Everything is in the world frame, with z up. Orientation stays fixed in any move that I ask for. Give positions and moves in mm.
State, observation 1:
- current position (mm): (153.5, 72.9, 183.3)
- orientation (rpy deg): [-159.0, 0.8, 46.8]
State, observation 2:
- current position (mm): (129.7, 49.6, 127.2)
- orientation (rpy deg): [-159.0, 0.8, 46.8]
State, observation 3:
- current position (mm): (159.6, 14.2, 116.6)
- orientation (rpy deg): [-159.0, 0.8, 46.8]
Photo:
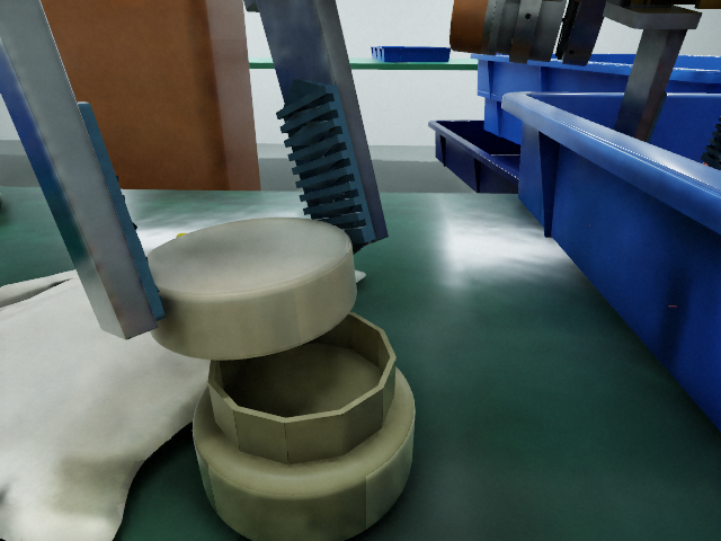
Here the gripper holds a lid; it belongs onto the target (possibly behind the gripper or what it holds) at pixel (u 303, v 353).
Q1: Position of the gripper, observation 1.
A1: (153.5, 72.9, 183.3)
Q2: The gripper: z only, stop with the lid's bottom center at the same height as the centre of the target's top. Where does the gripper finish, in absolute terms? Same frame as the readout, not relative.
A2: (159.6, 14.2, 107.9)
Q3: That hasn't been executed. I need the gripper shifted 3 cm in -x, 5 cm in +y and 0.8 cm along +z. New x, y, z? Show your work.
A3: Now at (159.6, 14.2, 116.6)
Move by (-30.0, 50.0, 8.0)
x: 159.6 - 30.0 = 129.6
y: 14.2 + 50.0 = 64.2
z: 116.6 + 8.0 = 124.6
Final answer: (129.6, 64.2, 124.6)
